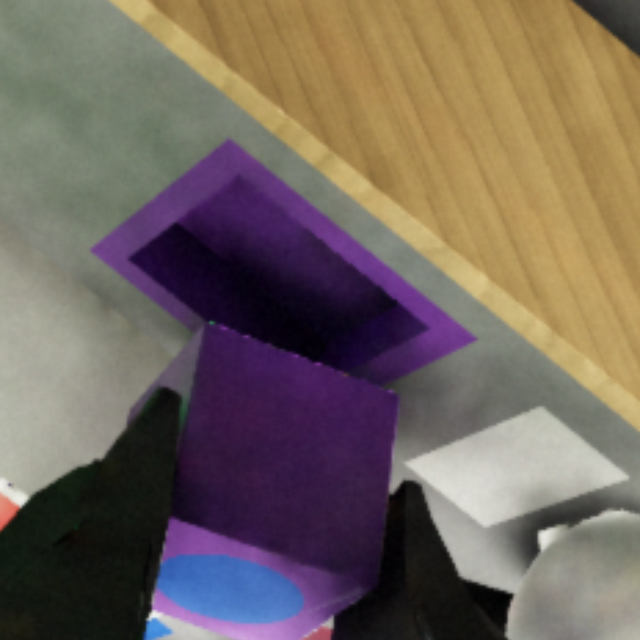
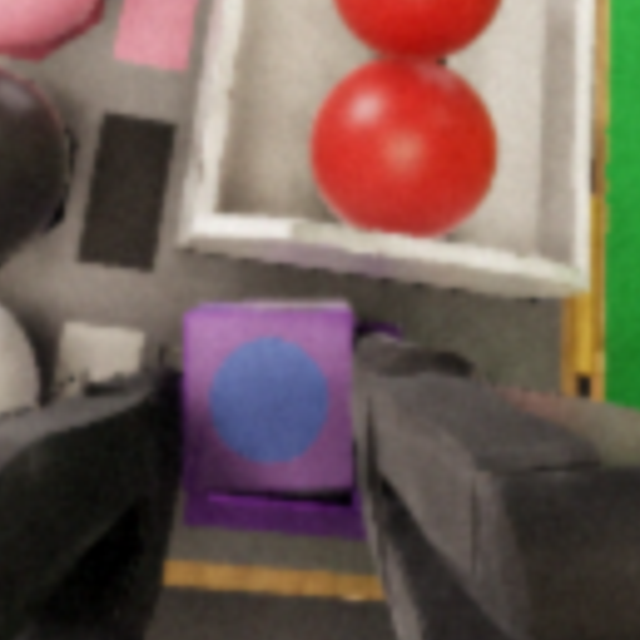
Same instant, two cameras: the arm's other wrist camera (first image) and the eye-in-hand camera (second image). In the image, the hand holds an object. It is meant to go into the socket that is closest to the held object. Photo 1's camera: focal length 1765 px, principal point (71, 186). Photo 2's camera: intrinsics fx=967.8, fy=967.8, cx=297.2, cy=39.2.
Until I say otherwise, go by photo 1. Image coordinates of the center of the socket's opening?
(272, 292)
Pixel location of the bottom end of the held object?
(261, 399)
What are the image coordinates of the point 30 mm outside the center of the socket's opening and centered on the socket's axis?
(143, 518)
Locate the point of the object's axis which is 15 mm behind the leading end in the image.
(238, 526)
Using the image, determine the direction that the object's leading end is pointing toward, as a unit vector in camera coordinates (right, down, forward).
[0.21, -0.78, 0.59]
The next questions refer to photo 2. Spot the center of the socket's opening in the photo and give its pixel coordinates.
(298, 420)
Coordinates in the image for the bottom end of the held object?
(274, 378)
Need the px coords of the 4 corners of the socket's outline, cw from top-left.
(231, 325), (383, 348), (367, 516), (206, 499)
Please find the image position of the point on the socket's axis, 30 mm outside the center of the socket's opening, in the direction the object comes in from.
(360, 438)
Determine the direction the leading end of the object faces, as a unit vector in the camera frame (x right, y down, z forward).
[0.01, 0.22, 0.98]
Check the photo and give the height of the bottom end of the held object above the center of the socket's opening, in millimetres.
7.8
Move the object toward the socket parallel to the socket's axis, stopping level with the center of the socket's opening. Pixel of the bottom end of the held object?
(263, 376)
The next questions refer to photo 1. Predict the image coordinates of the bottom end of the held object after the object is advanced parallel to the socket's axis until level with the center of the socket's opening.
(290, 345)
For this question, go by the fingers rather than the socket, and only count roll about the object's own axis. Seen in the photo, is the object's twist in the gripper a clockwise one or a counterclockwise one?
It's a clockwise twist.
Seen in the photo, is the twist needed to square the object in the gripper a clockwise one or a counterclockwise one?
It's a counterclockwise twist.
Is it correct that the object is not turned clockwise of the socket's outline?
Yes
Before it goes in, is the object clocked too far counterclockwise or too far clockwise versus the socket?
counterclockwise
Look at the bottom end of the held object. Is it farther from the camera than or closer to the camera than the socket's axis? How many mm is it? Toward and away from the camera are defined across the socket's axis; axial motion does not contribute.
7.5 mm farther
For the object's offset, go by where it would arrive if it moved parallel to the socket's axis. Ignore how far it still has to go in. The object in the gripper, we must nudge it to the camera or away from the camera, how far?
To the camera, 7.5 mm.
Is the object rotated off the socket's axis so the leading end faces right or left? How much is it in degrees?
16° left
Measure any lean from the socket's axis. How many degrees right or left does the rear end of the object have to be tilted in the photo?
16° left.
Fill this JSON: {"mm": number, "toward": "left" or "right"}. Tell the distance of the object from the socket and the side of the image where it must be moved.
{"mm": 4.5, "toward": "left"}
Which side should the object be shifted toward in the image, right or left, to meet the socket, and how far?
Left, 4.5 mm
